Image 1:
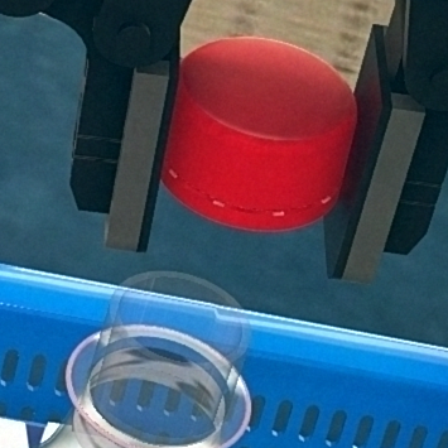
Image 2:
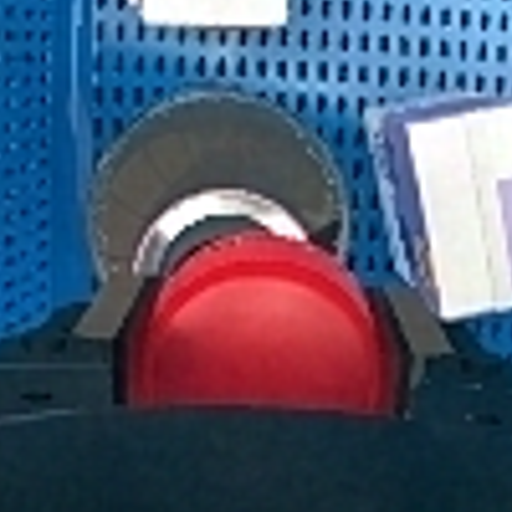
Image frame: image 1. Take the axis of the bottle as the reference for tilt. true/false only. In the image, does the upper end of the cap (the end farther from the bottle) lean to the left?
true
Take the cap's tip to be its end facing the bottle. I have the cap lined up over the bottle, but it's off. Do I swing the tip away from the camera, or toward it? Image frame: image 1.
Toward the camera.
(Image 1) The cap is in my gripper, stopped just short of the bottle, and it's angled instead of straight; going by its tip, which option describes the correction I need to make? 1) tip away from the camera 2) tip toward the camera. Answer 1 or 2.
2
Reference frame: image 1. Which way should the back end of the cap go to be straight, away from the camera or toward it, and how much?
Away from the camera, 2 degrees.
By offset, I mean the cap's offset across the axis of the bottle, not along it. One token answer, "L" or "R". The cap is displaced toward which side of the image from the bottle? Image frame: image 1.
R
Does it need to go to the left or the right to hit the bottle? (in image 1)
left
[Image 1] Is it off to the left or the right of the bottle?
right
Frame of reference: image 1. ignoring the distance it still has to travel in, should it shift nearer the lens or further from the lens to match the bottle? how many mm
nearer the lens, 2.5 mm
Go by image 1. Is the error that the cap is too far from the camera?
Yes
